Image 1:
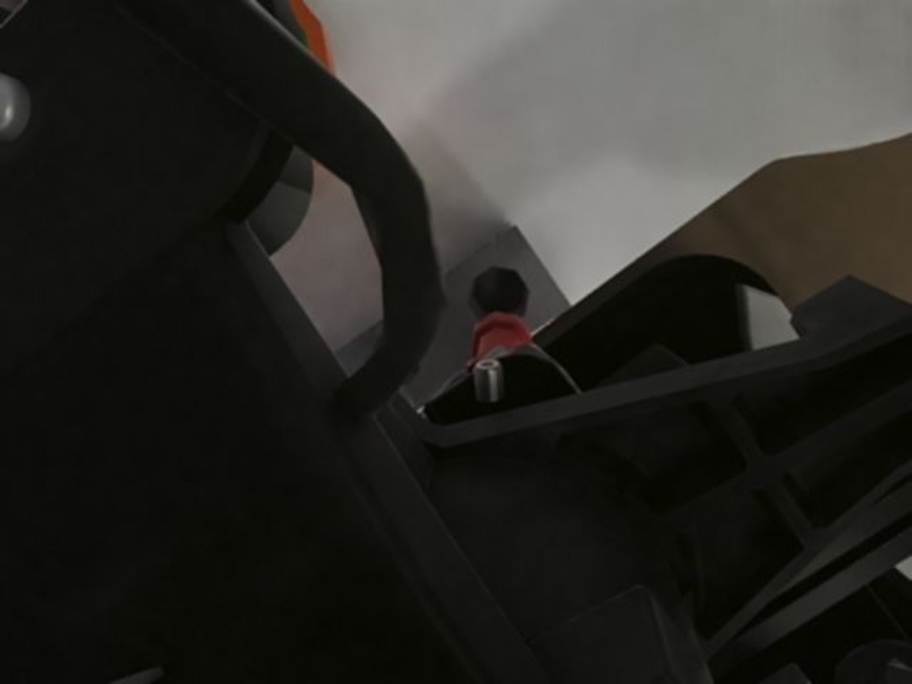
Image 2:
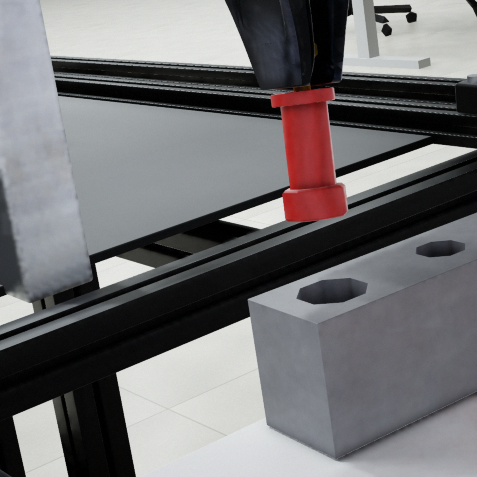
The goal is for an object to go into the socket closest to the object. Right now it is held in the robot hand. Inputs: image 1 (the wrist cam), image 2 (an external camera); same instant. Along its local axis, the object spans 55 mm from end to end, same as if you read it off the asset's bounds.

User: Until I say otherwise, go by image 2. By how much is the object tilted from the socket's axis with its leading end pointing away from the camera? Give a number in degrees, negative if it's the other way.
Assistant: -11
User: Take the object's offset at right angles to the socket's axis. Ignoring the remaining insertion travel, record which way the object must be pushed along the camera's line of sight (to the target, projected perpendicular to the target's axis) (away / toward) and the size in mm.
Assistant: Toward, 12 mm
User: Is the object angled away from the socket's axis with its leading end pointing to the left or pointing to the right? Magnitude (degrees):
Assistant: 1° left
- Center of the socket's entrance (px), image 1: (498, 297)
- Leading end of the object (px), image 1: (501, 339)
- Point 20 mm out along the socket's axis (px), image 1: (497, 302)
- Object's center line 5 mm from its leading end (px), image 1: (501, 344)
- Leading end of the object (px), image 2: (317, 217)
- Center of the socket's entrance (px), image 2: (332, 290)
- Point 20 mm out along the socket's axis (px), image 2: (324, 229)
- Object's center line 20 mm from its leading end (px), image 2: (309, 154)
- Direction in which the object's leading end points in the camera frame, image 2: [0.12, 0.99, 0.11]
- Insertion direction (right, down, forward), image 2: [0.15, 0.95, 0.29]
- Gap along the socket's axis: 20 mm
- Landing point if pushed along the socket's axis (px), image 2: (325, 278)
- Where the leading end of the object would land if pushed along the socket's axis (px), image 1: (501, 330)
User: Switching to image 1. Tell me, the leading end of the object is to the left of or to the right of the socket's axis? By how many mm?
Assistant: 1 mm right
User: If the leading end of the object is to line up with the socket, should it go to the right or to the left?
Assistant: Left
